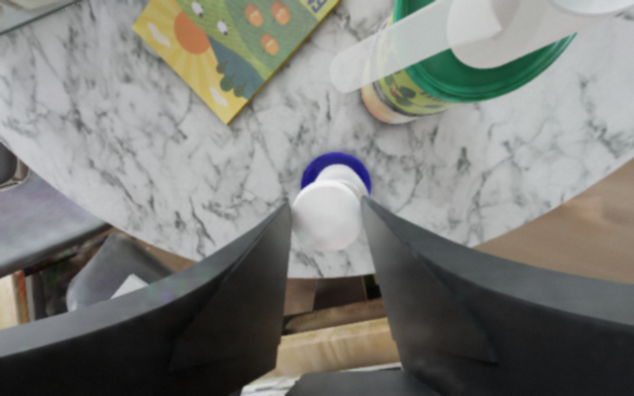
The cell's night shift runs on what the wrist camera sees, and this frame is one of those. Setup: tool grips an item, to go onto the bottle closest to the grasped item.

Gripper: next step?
Swing the item's rear end 4° left and 4° toward the camera, pivoting on its leading end. Shift the item 8.6 mm right and 1.3 mm away from the camera. Then slide it straight on.
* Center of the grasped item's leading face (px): [326, 212]
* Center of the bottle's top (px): [338, 207]
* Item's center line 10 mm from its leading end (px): [326, 218]
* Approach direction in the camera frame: [0.09, -0.25, 0.97]
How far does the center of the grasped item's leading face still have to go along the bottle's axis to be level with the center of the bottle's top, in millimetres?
Can't tell exactly at this size: roughly 13 to 29 mm. A closer look would settle it.
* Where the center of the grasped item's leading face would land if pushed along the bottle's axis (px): [327, 205]
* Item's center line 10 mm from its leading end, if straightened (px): [325, 217]
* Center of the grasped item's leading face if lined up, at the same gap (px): [338, 214]
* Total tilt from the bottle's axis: 5°
